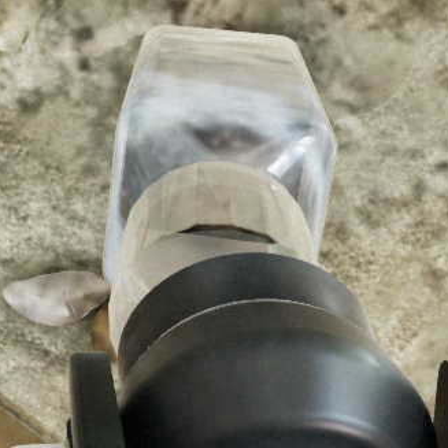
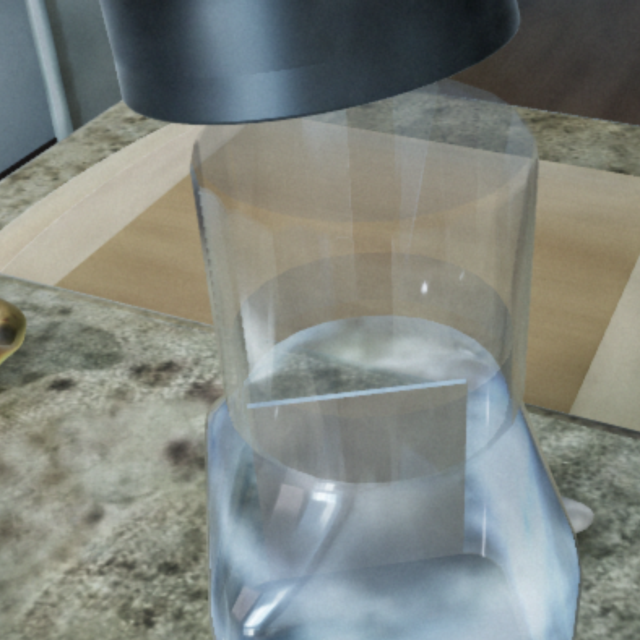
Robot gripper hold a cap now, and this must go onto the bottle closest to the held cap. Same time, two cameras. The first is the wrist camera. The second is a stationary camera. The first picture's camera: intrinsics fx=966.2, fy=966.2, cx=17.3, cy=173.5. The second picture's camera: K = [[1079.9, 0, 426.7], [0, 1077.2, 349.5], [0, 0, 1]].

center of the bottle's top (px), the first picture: [216, 327]
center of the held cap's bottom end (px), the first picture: [243, 358]
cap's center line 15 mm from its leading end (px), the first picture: [256, 411]
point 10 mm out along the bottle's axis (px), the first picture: [217, 352]
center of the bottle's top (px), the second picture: [365, 136]
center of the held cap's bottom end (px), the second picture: [321, 52]
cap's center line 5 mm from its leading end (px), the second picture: [312, 10]
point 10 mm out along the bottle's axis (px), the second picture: [361, 60]
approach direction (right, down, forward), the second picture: [0.00, 0.80, 0.60]
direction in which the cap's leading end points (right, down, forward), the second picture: [0.16, 0.84, 0.51]
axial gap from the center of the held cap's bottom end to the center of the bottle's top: 11.7 mm
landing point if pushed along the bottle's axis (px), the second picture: [327, 141]
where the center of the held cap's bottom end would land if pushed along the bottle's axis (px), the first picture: [241, 328]
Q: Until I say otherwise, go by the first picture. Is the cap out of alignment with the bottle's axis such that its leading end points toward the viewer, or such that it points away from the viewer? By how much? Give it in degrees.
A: toward, 8.5°
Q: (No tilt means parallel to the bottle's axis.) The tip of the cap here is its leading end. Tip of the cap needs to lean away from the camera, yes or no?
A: Yes
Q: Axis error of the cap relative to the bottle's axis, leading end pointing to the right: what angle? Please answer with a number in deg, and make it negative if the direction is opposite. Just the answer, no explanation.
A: -6.5
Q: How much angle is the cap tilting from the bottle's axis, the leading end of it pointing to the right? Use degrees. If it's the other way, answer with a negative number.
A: -6.5
